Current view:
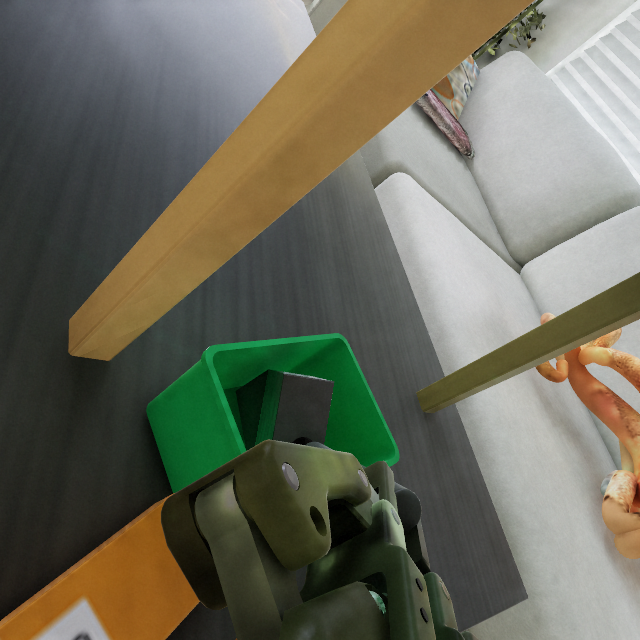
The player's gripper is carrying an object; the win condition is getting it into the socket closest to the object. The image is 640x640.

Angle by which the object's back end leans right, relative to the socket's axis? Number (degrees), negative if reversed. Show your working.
Leading end at (312, 455)
50 mm back along its center line: (345, 476)
If it were straight, that would be at (343, 480)
The difference has a component of 2.1 px right
At about 2.04 px/mm, that's 2.1 / 2.04 = 1.0 mm
Its back end leans asin(1.0 / 50) = 1° that way, so its leading end points left
=> 1

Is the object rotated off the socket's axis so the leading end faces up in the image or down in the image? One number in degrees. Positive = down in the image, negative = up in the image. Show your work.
Leading end at (312, 455)
50 mm back along its center line: (345, 476)
If it were straight, that would be at (343, 480)
The difference has a component of 3.8 px up in the image
At about 2.2 px/mm, that's 3.8 / 2.2 = 1.7 mm
Its back end leans asin(1.7 / 50) = 2° that way, so its leading end points down in the image
=> 2

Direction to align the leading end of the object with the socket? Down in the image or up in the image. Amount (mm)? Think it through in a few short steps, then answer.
Leading end at (312, 455), socket at (302, 451)
Gap along the axis ≈ 26.5 mm
Pushed straight in, it lands at (300, 445)
Its miss has a component of 5.6 px up in the image
Scale that way ≈ 1.64 px/mm
Offset = 5.6 / 1.64 = 3.4 mm
=> Down, 3.4 mm
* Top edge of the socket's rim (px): (302, 436)
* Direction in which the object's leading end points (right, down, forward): [-0.32, 0.08, 0.94]
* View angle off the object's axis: 21 deg
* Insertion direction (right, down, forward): [-0.30, 0.05, 0.95]
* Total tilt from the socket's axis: 2 deg
